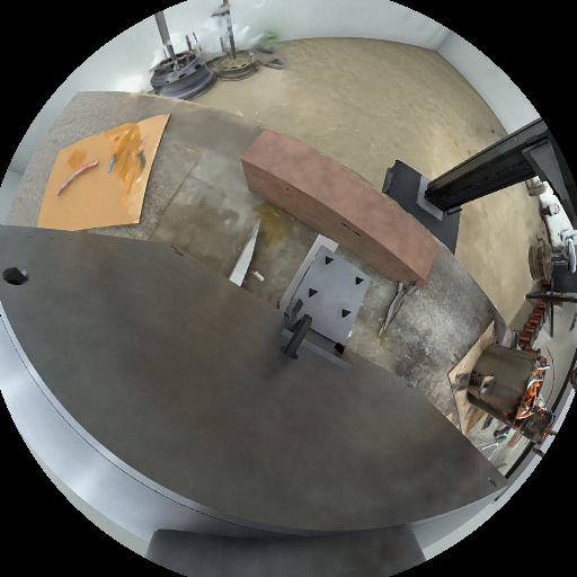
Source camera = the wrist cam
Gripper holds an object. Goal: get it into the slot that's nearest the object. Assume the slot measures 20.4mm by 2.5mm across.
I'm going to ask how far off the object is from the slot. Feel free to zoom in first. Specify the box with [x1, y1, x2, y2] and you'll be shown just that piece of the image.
[280, 140, 400, 260]
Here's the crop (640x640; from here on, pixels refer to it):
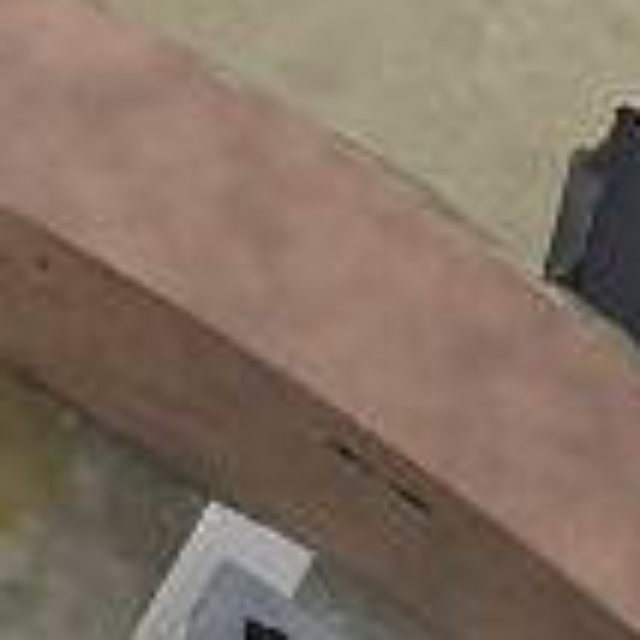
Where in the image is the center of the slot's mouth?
(380, 476)
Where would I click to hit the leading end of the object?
(264, 526)
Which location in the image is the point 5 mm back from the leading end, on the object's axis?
(248, 552)
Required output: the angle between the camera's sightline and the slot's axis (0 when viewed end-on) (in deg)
67°
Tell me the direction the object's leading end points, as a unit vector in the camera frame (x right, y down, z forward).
[0.52, -0.85, -0.02]
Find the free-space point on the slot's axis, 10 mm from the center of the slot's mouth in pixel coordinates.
(351, 526)
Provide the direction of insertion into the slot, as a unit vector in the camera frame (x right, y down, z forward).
[0.52, -0.85, 0.01]
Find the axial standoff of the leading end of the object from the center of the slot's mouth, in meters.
0.017 m
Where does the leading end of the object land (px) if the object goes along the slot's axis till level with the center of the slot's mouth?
(314, 443)
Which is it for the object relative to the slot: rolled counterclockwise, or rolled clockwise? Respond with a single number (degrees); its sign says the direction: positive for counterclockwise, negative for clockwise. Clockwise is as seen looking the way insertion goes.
17
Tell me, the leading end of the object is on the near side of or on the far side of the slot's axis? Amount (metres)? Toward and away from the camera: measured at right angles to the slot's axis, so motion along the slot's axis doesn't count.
Unclear from this view: probably between 0.006 m to the near side and 0.005 m to the far side. I'd look again from closer, or from another side.
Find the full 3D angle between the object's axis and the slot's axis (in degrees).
2°
